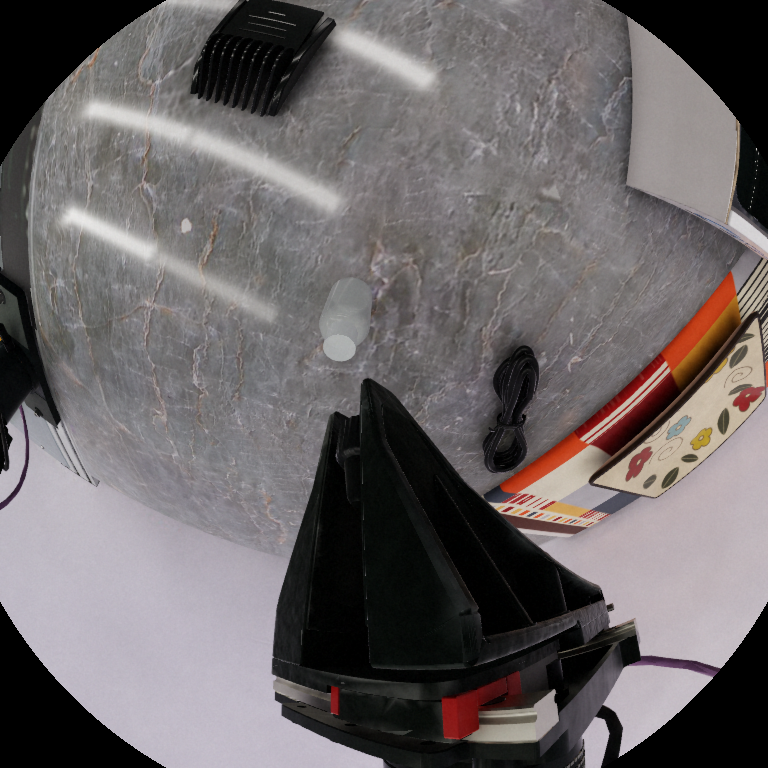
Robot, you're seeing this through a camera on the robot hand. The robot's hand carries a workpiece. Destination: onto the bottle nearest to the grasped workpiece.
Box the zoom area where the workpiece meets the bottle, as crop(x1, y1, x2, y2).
crop(290, 290, 570, 570)
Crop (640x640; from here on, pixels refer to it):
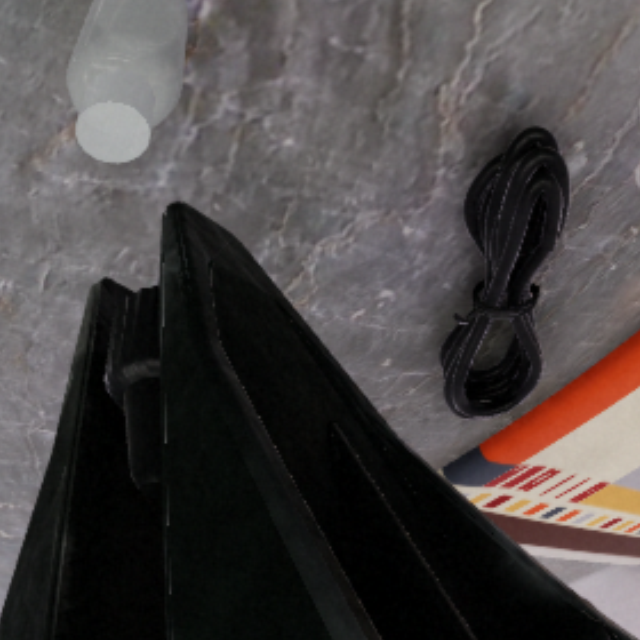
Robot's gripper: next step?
Shift the workpiece 11.6 mm to the left and 10.6 mm nearer to the camera. Then slide it straight on.
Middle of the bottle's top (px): (112, 133)
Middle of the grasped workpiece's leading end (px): (168, 321)
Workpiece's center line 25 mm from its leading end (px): (158, 486)
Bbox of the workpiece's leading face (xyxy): [112, 284, 224, 355]
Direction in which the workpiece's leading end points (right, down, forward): [0.00, -0.66, 0.75]
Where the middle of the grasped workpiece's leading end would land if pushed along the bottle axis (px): (177, 194)
